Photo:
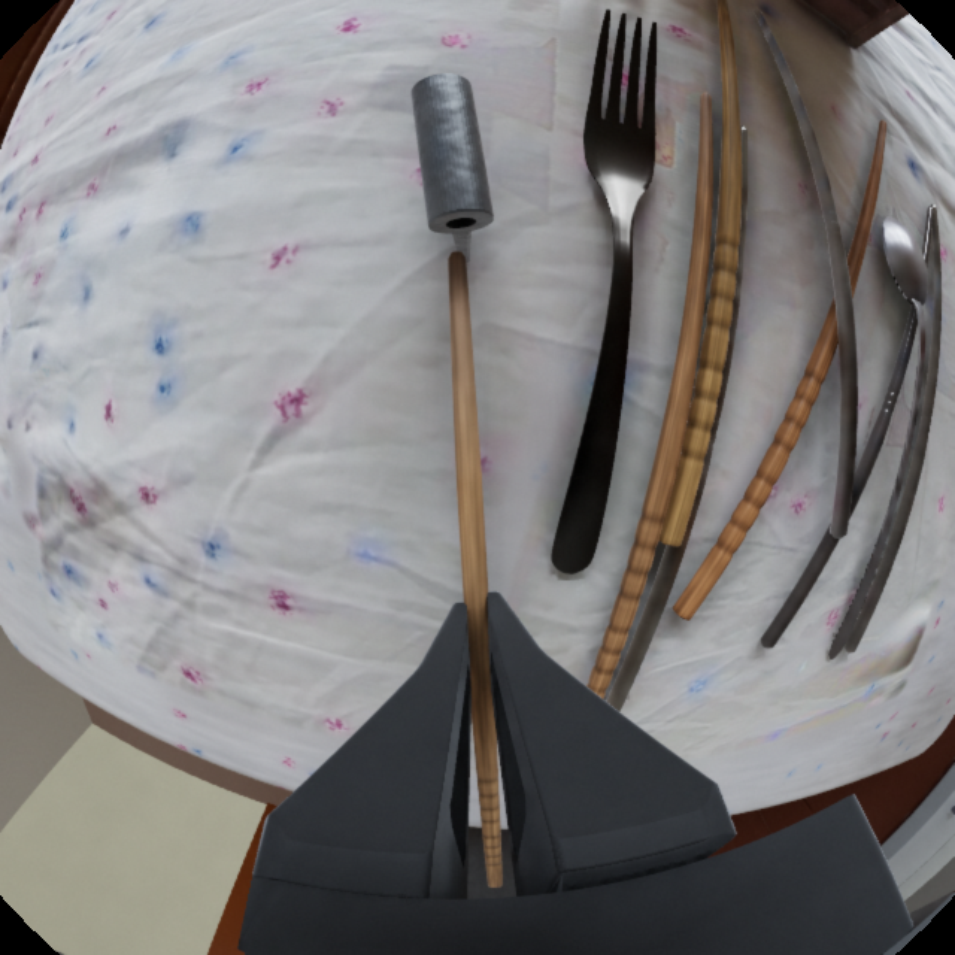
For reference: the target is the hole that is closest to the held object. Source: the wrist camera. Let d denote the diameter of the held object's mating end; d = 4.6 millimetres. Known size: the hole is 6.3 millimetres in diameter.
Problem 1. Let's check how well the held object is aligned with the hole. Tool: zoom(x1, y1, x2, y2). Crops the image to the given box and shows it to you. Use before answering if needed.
zoom(390, 210, 570, 390)
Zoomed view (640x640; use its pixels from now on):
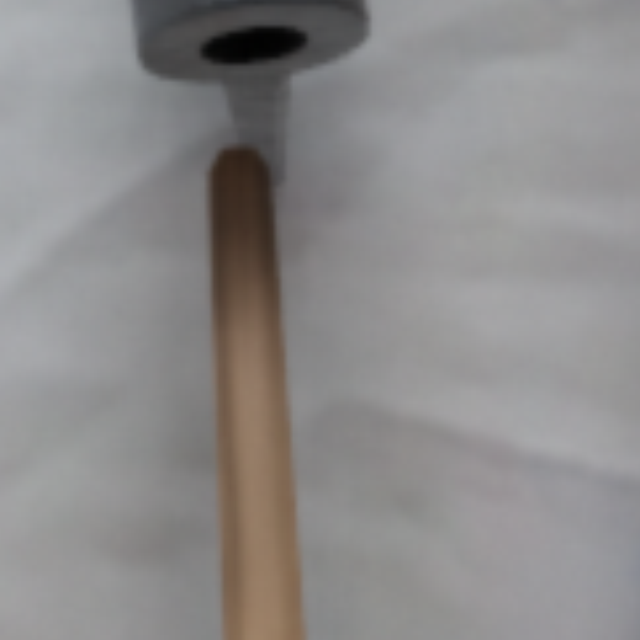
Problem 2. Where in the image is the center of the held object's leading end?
(238, 151)
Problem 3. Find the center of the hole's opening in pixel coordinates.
(254, 45)
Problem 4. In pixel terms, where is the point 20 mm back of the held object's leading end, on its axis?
(255, 471)
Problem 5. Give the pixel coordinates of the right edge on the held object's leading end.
(271, 149)
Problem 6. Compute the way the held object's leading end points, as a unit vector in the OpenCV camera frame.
[-0.05, -0.97, -0.24]
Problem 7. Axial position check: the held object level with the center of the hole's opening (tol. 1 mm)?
No
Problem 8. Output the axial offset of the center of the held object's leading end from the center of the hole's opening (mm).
5 mm
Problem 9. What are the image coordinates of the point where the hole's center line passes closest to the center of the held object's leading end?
(265, 126)
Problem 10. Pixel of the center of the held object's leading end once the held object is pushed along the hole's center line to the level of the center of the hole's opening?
(227, 73)
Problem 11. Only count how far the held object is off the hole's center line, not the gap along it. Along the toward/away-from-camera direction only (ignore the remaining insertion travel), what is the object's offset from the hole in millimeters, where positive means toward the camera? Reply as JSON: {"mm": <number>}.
{"mm": -5}
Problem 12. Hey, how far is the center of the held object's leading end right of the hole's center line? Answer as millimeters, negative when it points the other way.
-2
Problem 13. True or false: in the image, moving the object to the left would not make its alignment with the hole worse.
False
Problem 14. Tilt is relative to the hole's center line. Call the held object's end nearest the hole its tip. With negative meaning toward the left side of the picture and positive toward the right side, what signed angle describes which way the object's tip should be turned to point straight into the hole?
-5°
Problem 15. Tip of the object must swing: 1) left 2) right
1
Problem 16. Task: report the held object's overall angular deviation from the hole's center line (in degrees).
5 degrees
